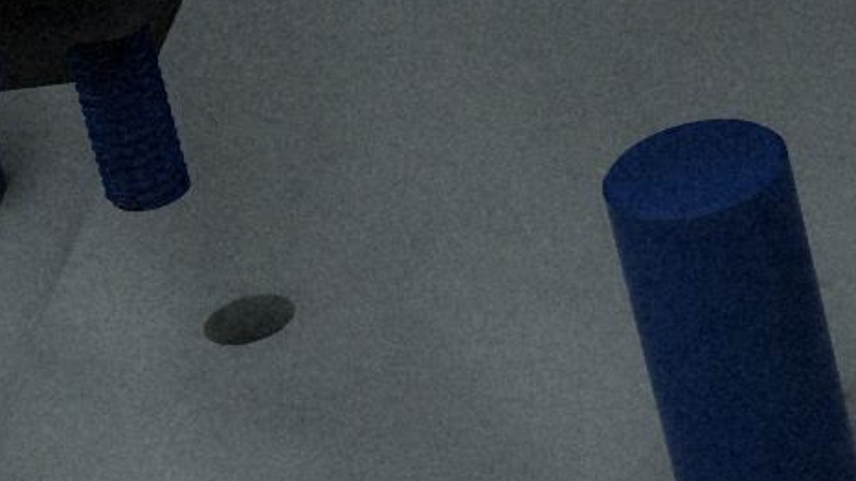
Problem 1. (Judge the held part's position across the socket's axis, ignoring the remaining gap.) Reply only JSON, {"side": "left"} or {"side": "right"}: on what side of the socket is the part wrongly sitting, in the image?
{"side": "left"}

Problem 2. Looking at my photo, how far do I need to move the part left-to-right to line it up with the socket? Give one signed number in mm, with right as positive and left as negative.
+6 mm

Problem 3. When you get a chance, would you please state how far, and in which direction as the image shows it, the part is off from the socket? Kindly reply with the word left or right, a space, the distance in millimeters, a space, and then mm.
left 6 mm

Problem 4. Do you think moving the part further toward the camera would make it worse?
Yes

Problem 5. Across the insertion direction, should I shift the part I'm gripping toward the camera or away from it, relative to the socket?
I should shift it away from the camera.

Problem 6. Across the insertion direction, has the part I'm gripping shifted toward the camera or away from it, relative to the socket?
It has shifted toward the camera.
